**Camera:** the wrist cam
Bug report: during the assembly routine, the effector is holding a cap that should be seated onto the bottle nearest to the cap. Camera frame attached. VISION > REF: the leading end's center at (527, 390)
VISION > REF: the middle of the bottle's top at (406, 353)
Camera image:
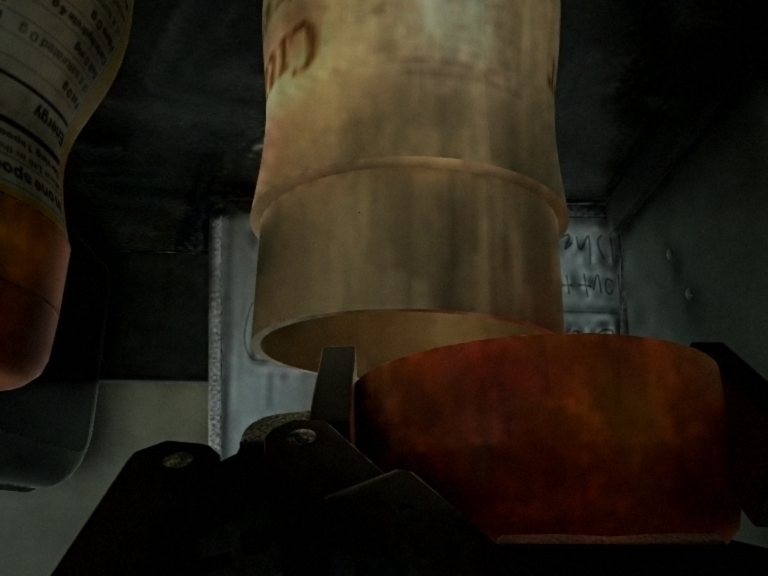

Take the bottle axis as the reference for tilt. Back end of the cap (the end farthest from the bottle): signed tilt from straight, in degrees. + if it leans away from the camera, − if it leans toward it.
-4°
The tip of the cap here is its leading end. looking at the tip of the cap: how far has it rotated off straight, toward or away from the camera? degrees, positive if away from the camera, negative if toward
+4°
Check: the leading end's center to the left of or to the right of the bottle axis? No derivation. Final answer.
Right
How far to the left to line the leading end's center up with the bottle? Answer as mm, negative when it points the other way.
26.1
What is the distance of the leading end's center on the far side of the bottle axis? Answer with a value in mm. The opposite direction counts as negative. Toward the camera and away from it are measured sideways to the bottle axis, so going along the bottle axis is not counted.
-2.5
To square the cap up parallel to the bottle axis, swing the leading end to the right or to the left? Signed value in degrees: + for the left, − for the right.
-2
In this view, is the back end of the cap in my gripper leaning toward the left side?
No
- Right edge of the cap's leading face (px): (710, 383)
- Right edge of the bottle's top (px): (565, 352)
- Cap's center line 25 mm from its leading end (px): (537, 512)
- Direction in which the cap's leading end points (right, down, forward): [-0.01, -0.92, 0.39]
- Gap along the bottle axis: 8.9 mm
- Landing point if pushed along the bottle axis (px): (525, 349)
